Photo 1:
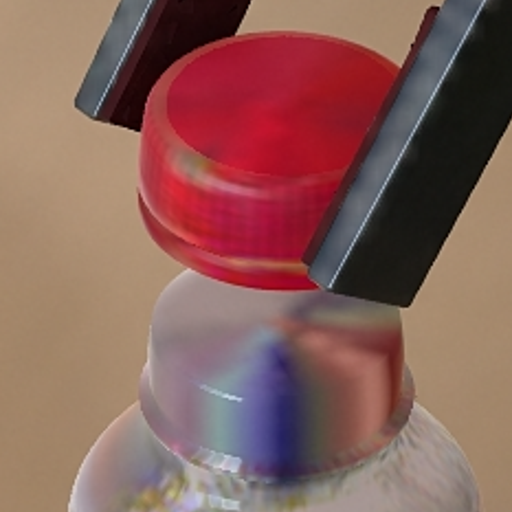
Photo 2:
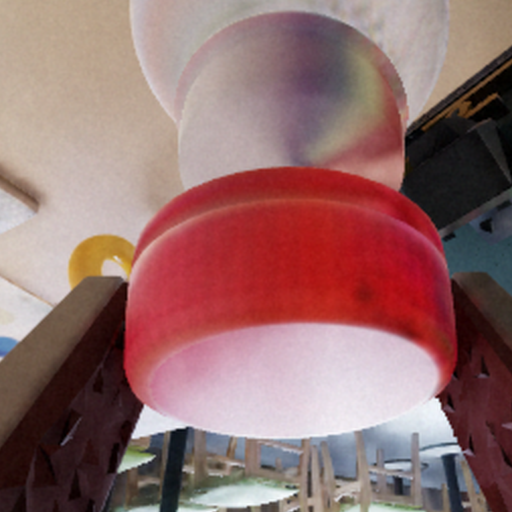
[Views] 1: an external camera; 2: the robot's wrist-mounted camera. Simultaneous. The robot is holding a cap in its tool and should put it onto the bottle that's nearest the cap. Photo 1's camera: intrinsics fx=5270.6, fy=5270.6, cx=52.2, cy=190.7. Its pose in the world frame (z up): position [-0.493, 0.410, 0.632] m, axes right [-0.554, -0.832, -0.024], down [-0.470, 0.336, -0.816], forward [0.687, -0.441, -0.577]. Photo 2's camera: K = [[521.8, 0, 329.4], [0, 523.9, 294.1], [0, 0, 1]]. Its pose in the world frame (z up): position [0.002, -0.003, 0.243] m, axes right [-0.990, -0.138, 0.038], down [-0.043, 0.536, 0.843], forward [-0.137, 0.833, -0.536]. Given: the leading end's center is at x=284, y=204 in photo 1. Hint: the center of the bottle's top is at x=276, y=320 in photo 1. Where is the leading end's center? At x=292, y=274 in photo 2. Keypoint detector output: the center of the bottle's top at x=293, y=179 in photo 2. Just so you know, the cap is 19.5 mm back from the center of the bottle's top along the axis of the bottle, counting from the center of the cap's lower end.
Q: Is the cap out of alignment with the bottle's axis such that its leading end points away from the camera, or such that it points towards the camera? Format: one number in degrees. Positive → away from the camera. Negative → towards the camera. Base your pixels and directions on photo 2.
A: 0
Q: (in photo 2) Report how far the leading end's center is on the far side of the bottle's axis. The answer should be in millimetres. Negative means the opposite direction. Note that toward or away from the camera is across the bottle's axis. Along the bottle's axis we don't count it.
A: -2
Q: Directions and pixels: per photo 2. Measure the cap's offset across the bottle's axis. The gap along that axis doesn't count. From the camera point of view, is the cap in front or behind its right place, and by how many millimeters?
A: In front, 2 mm
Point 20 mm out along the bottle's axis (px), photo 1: x=276, y=205
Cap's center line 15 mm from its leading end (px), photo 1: x=285, y=117
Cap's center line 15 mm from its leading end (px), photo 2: x=295, y=376
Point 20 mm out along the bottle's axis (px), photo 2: x=293, y=284
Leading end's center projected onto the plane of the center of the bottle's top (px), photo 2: x=292, y=173
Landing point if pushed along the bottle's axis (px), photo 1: x=283, y=315
